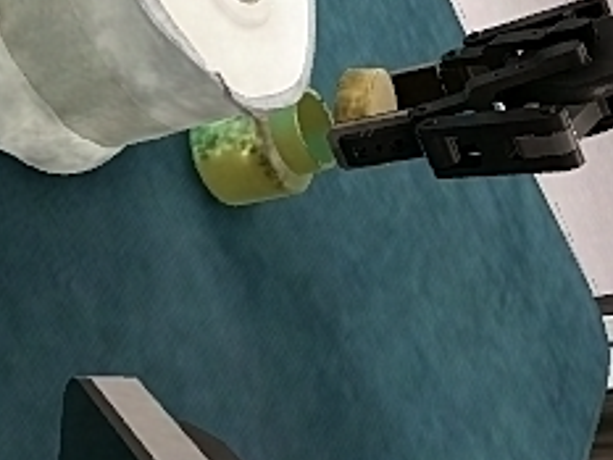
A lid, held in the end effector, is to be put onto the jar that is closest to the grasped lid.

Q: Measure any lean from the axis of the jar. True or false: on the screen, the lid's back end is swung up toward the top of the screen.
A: False
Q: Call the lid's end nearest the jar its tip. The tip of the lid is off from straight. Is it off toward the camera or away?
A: toward
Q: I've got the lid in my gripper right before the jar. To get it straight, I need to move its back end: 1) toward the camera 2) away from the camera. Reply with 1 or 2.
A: 1
